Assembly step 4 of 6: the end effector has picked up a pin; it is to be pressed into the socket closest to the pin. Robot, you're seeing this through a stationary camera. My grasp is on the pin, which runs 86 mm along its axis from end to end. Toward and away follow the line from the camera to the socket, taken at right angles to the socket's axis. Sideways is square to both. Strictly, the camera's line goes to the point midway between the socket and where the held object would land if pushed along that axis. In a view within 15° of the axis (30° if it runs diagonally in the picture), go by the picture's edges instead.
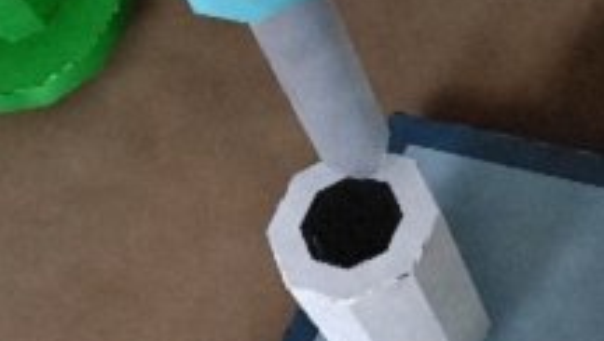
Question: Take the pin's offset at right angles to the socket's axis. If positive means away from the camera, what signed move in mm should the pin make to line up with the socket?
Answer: -5 mm
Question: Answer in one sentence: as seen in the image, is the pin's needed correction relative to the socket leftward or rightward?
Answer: Its needed correction is leftward.
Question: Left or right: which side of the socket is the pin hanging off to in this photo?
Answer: right
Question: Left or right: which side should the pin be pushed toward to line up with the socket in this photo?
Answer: left
